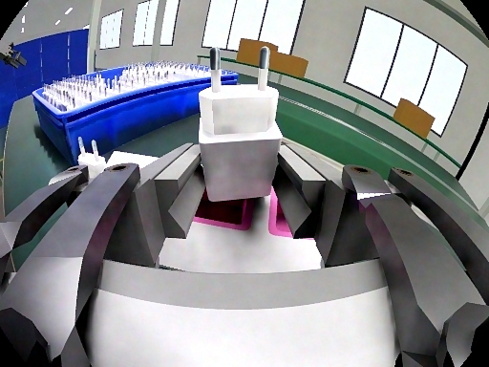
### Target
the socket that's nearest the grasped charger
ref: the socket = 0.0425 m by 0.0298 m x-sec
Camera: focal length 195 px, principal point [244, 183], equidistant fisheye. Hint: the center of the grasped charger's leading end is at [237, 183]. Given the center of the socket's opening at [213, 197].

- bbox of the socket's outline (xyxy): [175, 173, 249, 225]
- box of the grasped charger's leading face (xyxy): [207, 167, 271, 202]
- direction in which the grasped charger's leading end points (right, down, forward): [-0.03, 0.65, 0.76]
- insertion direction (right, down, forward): [-0.11, 0.54, 0.84]
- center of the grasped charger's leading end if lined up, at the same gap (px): [213, 191]
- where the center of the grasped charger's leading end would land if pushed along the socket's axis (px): [237, 190]
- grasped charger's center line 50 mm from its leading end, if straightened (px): [247, 120]

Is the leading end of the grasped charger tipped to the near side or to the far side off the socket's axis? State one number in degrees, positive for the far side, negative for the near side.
-8

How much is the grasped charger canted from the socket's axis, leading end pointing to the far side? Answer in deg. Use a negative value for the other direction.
-8

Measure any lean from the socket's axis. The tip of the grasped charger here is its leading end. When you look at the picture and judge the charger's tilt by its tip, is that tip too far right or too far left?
The tip is too far right.

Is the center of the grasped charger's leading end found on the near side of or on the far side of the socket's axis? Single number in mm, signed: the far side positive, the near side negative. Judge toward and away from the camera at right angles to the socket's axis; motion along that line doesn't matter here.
6.8

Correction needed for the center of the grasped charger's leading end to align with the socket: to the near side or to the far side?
near side

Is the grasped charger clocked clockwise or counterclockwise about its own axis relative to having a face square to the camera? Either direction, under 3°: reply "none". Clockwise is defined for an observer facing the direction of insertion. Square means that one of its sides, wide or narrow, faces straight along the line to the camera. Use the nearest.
counterclockwise

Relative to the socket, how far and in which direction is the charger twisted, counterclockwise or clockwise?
It's twisted 16° counterclockwise.

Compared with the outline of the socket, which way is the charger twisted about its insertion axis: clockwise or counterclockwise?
It's twisted counterclockwise.

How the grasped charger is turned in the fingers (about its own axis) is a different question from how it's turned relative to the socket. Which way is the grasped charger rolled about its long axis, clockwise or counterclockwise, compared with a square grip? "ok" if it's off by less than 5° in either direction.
counterclockwise
